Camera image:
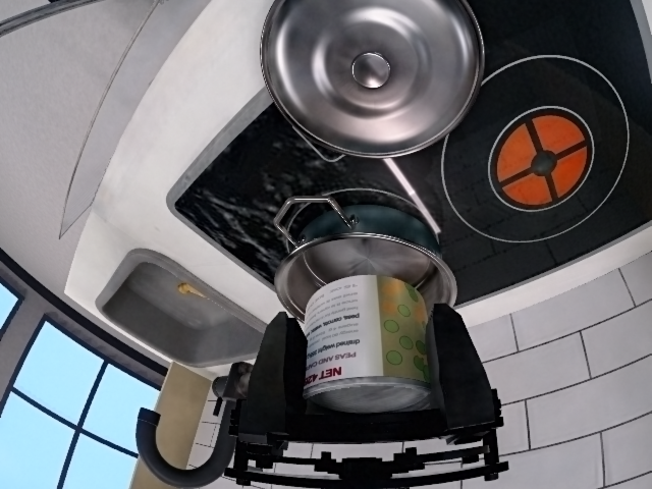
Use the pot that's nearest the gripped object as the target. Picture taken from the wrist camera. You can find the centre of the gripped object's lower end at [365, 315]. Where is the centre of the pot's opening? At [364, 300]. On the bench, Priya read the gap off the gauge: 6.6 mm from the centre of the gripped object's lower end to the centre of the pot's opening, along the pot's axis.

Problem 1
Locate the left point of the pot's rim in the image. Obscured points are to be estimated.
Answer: [280, 293]
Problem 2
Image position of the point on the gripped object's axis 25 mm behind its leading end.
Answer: [367, 356]
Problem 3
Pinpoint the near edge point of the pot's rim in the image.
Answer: [368, 239]
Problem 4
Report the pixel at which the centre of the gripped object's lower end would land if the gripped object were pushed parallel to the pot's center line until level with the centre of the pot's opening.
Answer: [366, 305]
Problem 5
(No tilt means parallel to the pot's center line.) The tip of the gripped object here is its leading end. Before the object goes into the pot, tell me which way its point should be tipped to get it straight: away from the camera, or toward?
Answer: Toward
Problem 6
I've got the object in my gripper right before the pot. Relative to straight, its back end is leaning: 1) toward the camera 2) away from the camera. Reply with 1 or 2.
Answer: 1
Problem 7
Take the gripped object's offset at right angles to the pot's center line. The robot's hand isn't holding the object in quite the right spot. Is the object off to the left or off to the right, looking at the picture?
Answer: It's off to the right.
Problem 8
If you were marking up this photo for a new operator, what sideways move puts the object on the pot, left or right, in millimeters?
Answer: Left, 1 mm
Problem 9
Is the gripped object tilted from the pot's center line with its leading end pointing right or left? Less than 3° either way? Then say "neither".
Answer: Left
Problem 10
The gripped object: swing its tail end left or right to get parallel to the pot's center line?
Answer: Left
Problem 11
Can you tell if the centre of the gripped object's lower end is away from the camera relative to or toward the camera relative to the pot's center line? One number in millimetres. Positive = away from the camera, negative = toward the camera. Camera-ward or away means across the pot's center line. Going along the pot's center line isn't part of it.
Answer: 5
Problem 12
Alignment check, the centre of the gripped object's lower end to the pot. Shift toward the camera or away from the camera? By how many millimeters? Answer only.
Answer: 5 mm toward
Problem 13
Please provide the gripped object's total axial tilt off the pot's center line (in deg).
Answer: 7
